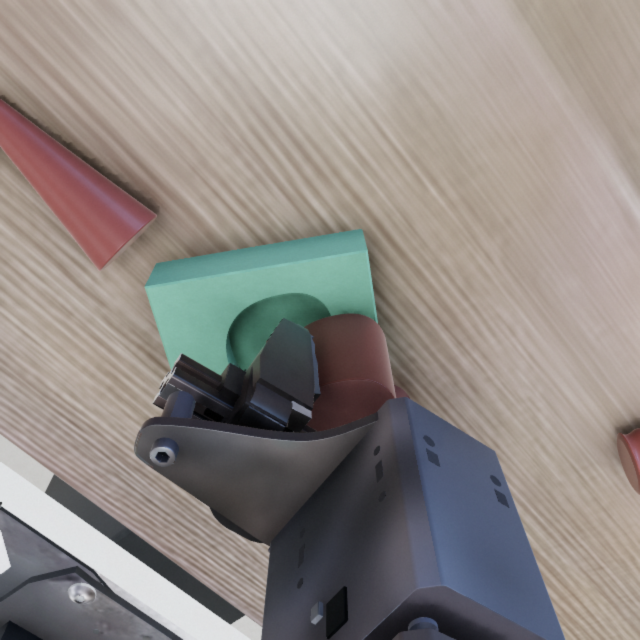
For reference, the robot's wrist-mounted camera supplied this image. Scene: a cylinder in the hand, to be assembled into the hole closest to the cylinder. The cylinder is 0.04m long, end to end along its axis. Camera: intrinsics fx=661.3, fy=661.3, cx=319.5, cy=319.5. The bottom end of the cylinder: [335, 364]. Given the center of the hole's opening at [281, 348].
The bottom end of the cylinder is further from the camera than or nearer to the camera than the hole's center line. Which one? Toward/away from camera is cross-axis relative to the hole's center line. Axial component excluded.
further
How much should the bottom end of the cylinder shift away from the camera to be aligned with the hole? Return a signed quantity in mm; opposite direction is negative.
-5.6
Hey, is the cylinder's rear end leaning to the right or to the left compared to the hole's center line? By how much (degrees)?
0°
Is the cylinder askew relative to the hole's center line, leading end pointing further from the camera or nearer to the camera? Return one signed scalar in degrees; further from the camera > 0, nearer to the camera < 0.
1
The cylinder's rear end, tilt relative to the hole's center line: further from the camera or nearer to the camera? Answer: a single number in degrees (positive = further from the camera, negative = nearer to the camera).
-1
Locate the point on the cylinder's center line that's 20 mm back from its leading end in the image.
[338, 398]
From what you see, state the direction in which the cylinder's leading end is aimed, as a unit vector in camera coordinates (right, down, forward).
[-0.02, -0.45, 0.89]
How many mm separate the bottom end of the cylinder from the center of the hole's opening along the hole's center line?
1.8 mm
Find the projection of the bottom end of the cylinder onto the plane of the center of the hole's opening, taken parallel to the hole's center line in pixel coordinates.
[335, 362]
